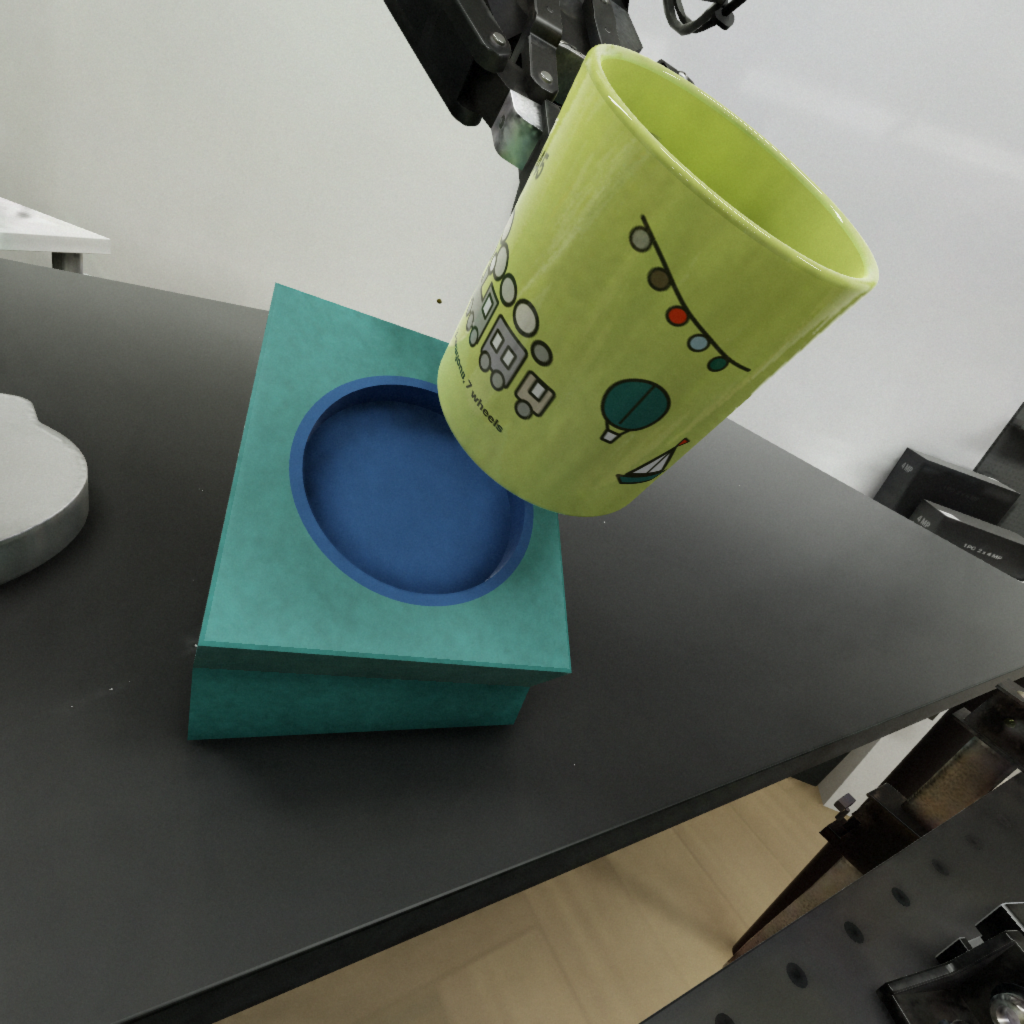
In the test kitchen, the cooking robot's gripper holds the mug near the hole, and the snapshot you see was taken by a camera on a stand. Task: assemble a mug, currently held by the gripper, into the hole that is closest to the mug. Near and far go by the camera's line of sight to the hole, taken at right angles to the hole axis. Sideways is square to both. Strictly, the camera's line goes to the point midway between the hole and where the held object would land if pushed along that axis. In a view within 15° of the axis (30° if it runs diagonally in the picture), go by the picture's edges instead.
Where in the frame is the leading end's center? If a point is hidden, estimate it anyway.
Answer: x=545, y=419
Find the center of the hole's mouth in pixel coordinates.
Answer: x=424, y=482
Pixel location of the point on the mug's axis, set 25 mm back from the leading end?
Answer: x=583, y=370
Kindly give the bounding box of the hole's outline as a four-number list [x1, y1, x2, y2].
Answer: [303, 384, 524, 593]
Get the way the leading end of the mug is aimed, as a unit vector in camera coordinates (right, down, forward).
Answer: [-0.45, 0.53, 0.72]
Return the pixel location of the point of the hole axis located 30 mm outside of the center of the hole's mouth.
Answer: x=457, y=441
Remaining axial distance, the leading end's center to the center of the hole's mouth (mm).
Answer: 37 mm
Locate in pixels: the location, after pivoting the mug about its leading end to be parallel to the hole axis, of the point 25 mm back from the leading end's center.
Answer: x=586, y=378
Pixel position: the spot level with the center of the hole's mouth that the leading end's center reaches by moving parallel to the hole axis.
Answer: x=497, y=468
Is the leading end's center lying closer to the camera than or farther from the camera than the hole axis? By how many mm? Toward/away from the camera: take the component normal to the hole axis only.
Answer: 30 mm farther
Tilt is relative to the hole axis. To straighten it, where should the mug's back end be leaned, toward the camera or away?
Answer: It should be leaned toward the camera.
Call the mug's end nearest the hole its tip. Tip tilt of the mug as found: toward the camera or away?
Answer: As found, the tip is tilted 5° toward the camera.
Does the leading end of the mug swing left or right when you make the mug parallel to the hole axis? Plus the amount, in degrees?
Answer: 6° left
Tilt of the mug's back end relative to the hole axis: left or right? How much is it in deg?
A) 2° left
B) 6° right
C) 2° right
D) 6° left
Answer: D
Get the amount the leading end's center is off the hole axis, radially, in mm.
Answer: 35
